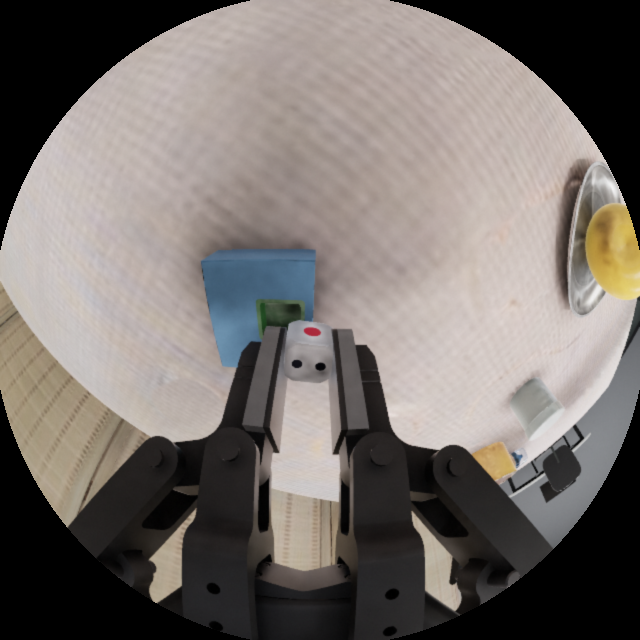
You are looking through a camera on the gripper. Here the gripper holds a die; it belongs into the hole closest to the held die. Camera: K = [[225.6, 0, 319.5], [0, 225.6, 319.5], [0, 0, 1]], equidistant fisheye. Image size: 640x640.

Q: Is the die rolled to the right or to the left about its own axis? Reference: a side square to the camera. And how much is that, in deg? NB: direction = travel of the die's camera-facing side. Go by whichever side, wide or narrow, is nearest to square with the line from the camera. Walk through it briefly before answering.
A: Across its leading end, its midline runs from (287, 337) to (330, 342)
Square to the camera, that would run from (287, 339) to (330, 340)
So it's rolled about 7° to the right
Answer: 7° right
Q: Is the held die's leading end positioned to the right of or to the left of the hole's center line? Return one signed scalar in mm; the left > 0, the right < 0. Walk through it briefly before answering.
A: Leading end at (309, 339), hole at (280, 321)
Gap along the axis ≈ 12.8 mm
Pushed straight in, it lands at (310, 322)
Its miss has a component of 29.2 px to the right
Scale that way ≈ 2.35 px/mm
Offset = 29.2 / 2.35 = 12.4 mm
Answer: -12.4
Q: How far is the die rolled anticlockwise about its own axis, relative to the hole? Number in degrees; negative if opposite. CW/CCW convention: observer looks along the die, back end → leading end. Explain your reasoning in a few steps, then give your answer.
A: Across its leading end, its midline runs from (287, 337) to (330, 342)
Matched to the hole, that would run from (287, 339) to (330, 340)
So it's rolled about 7° clockwise
Answer: -7
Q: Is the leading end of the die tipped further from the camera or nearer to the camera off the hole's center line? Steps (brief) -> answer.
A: Leading end at (309, 339)
10 mm back along its center line: (308, 355)
If it were straight, that would be at (308, 356)
The difference has a component of 1.2 px nearer to the camera
At about 2.27 px/mm, that's 1.2 / 2.27 = 0.5 mm
Its back end leans asin(0.5 / 10) = 3° that way, so its leading end points further from the camera
Answer: further
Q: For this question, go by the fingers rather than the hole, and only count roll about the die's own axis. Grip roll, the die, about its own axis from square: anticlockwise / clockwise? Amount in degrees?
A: 7° clockwise
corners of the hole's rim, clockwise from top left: (259, 302), (300, 303), (300, 338), (262, 336)
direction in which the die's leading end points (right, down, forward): [-0.03, -0.46, 0.89]
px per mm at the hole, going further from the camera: 2.0
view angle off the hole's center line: 32°
